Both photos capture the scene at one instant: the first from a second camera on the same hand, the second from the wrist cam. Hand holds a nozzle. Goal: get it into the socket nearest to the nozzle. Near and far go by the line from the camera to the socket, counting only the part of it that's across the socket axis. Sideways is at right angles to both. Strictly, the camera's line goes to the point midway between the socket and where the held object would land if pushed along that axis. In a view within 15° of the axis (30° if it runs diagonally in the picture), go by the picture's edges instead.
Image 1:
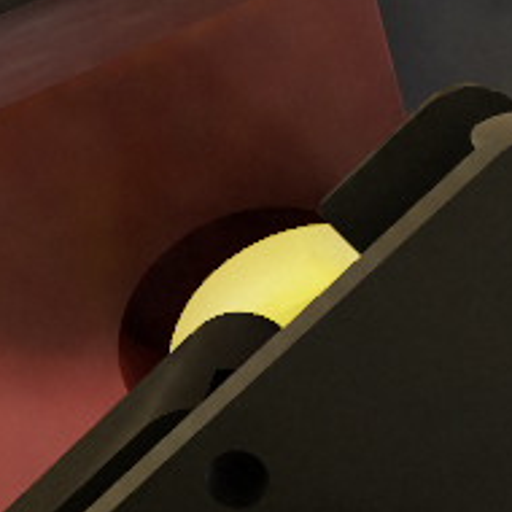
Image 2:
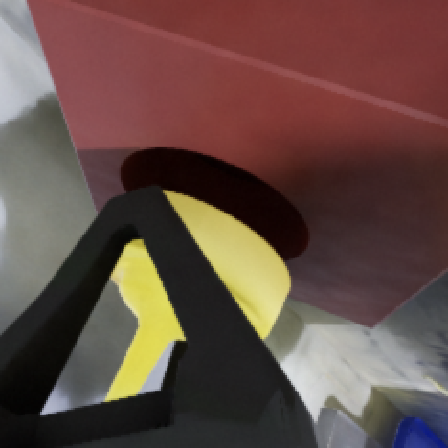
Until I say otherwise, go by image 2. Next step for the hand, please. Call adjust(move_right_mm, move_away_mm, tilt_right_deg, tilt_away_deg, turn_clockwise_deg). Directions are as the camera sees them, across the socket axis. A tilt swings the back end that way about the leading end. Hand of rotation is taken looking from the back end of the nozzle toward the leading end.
adjust(-2.0, -6.7, 5, 1, 0)
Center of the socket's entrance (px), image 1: [261, 335]
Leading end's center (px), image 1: [306, 343]
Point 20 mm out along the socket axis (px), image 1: [295, 399]
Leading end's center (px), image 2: [201, 248]
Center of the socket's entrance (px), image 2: [210, 212]
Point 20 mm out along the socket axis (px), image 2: [184, 270]
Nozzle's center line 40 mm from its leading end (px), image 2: [133, 371]
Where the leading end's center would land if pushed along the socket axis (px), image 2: [212, 224]
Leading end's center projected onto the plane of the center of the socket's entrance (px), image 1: [290, 316]
